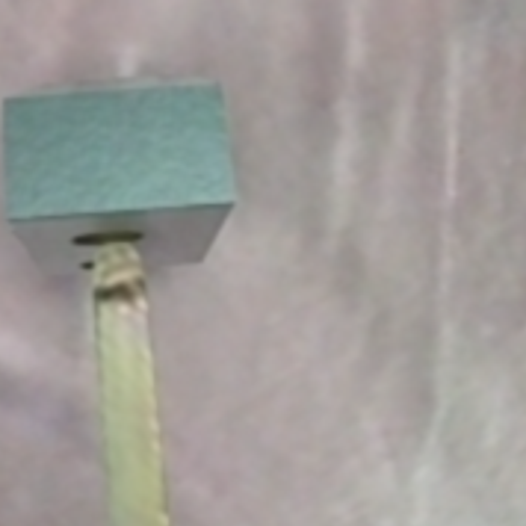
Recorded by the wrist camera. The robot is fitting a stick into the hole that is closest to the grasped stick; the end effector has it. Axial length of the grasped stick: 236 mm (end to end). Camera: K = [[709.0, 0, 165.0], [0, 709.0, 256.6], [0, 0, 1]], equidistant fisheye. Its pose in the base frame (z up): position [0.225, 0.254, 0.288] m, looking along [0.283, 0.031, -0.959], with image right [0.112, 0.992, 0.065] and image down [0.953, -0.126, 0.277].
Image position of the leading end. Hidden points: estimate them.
(115,246)

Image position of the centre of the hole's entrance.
(107,238)

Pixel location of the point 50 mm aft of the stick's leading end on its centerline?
(130,424)

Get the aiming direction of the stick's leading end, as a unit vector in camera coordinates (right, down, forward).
[-0.10, -0.92, 0.38]

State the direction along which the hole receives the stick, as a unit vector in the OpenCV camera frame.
[-0.09, -0.98, 0.19]

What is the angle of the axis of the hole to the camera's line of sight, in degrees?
77.1°

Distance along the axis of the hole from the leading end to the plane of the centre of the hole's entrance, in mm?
2.6 mm

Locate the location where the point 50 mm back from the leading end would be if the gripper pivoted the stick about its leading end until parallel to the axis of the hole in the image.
(130,426)

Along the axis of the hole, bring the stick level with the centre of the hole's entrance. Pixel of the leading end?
(115,237)

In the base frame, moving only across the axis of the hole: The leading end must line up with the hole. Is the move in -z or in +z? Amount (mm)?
Unclear from this view: probably between 4.0 mm -z and 14.0 mm +z. I'd look again from closer, or from another side.

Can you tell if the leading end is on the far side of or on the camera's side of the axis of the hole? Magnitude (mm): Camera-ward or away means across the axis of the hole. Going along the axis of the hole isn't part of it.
Hard to tell from this view: probably between 8.0 mm to the camera's side and 8.0 mm to the far side. I'd look again from closer, or from another side.

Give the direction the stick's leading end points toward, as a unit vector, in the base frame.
[-0.78, 0.03, -0.63]

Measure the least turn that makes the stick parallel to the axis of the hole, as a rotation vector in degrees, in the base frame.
[1, 11, 0]

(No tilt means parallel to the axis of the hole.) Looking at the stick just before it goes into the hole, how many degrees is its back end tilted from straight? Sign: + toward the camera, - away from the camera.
+11.3°

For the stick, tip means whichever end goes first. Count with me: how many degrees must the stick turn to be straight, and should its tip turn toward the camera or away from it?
11.3 degrees, toward the camera.
